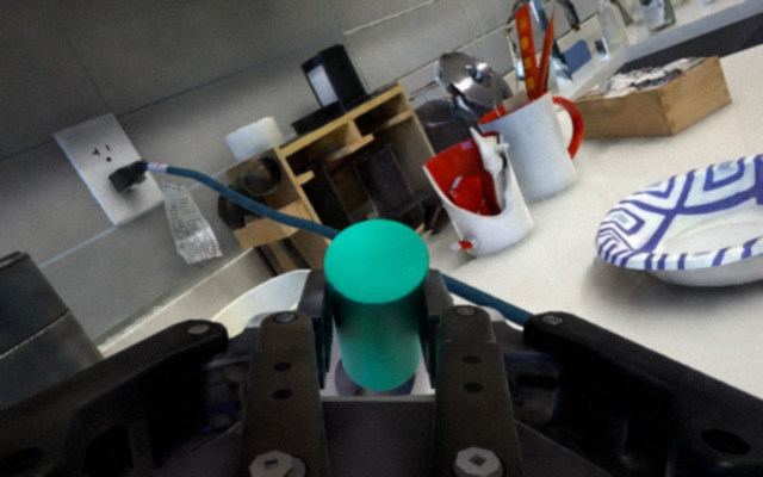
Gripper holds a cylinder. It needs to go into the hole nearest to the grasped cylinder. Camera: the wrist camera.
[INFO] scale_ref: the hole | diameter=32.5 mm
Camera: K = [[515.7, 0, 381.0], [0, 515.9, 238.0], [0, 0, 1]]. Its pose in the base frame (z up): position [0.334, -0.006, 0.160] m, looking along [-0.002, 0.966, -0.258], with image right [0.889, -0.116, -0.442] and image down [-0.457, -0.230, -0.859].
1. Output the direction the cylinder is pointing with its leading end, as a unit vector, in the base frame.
[-0.25, 0.61, -0.75]

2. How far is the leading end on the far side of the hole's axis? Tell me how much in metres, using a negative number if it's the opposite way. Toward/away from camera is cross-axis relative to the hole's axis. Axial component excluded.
0.001

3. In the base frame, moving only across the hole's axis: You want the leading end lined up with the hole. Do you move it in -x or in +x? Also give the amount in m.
-x, 0.005 m

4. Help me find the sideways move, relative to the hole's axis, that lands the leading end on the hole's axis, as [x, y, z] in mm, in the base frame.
[-5.1, -0.7, 0.4]

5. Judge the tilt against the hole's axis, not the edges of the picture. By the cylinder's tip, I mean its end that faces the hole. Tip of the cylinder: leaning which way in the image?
Left

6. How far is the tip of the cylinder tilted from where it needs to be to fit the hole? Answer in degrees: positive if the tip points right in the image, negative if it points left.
-6°
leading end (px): (381, 353)
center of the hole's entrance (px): (374, 373)
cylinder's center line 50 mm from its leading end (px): (375, 279)
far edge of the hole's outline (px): (362, 339)
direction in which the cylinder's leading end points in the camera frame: [0.03, 0.62, 0.78]
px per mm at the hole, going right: 2.5
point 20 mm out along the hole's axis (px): (366, 352)
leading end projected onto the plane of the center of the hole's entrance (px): (386, 367)
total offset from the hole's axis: 0.005 m
